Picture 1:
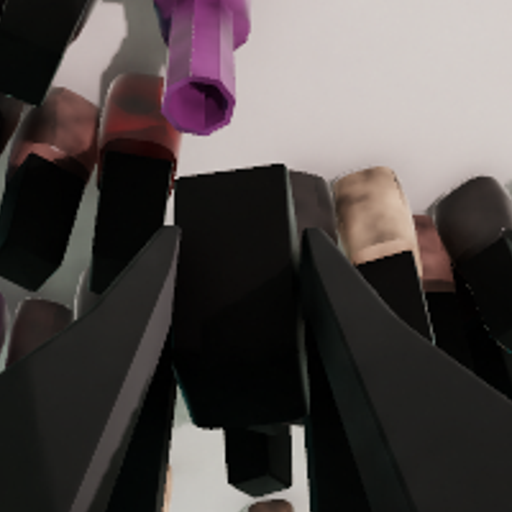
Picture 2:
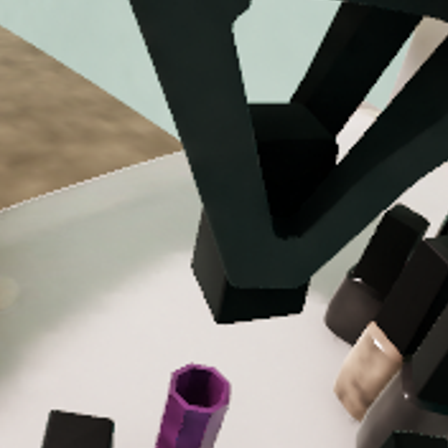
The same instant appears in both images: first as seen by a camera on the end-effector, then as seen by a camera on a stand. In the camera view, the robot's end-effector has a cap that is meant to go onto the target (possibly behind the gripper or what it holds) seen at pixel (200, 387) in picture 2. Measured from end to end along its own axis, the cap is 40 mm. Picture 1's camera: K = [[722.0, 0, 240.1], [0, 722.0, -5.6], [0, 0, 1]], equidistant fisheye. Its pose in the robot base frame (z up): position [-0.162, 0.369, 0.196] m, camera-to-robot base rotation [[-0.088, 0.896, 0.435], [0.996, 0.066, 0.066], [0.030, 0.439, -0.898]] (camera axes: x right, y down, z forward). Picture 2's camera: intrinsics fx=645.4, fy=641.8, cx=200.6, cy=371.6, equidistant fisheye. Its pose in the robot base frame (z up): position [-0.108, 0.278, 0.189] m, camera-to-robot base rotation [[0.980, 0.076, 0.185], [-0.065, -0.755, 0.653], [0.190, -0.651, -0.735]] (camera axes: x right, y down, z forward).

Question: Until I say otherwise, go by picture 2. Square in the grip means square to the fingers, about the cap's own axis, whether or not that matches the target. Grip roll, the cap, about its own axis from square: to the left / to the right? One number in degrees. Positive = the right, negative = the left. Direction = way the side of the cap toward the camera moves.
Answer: 10
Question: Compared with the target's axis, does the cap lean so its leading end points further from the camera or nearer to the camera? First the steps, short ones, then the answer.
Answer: If it were straight, the cap would be seen about 51° from end-on
It's seen about 49° from end-on
Its back end leans 51 - 49 = 2° nearer to the camera, so its leading end points further from the camera
Final answer: Further
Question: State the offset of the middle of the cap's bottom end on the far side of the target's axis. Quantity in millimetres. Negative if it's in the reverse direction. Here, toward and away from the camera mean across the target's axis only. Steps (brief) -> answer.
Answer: Picture 2: leading end at [245, 287], target at [200, 387]
Picture 1: leading end at [237, 214], target at [197, 106]
Let g be the gap along the axis, d the offset away from picture 2's camera, and s the offset to the right in picture 2
s ≈ 2.9 mm
In picture 2 it looks 23.1 mm out along the axis: 0.66 g + 0.75 d - 0.01 s = 23.1
In picture 1 it looks 7.6 mm across the axis (right is positive): 0.95 d - 0.32 s = 7.6
Solving: g = 24.8 mm, d = 9.0 mm
Final answer: 9.0
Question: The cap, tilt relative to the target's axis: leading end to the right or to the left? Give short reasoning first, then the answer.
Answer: Leading end at [245, 287]
30 mm back along its center line: [271, 167]
If it were straight, that would be at [283, 168]
The difference has a component of 11.8 px to the left
At about 5.48 px/mm, that's 11.8 / 5.48 = 2.2 mm
Its back end leans asin(2.2 / 30) = 4° that way, so its leading end points to the right
Final answer: Right
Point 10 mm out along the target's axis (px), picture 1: [196, 137]
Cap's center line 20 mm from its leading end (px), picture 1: [240, 294]
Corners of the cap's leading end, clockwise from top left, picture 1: [171, 177], [286, 161], [299, 247], [193, 261]
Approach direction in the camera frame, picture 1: [-0.03, -0.44, 0.90]
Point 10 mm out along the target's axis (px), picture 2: [209, 358]
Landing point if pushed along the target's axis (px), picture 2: [221, 364]
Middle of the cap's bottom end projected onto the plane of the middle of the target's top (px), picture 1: [234, 130]
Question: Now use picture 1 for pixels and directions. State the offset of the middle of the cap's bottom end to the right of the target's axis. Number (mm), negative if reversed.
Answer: 7.4
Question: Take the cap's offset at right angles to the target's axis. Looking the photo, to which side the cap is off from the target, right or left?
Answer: Right
